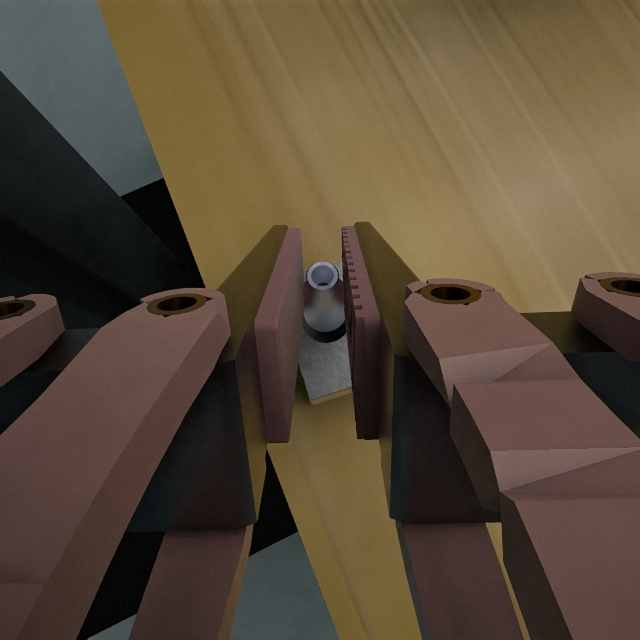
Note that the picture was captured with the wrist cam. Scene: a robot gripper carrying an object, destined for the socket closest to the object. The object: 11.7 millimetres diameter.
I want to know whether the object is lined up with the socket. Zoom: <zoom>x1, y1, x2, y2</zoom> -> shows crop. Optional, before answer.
<zoom>290, 260, 400, 370</zoom>
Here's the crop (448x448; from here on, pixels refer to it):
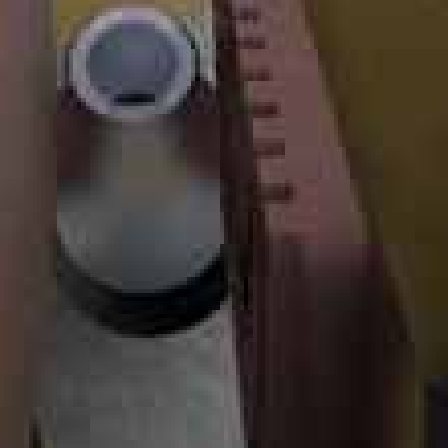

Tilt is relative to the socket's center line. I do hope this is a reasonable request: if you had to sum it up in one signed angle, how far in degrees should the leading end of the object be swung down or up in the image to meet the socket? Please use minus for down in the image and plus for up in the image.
+4°

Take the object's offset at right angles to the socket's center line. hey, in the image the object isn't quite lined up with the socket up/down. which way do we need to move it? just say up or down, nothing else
down

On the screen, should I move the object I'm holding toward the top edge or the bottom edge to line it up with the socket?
bottom

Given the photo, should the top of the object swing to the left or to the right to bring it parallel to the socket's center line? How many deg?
0°

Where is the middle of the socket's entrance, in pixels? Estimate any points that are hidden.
[147, 238]

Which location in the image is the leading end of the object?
[143, 210]

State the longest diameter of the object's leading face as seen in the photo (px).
174

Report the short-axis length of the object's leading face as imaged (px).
164

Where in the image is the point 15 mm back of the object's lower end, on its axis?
[137, 130]

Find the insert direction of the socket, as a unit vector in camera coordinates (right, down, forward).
[0.03, 0.23, 0.97]

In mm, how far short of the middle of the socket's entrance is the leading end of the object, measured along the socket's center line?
Can't tell exactly from nearly end-on: about 0 to 3 mm. A side view would help.

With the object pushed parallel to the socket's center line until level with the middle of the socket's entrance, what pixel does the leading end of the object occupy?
[143, 214]
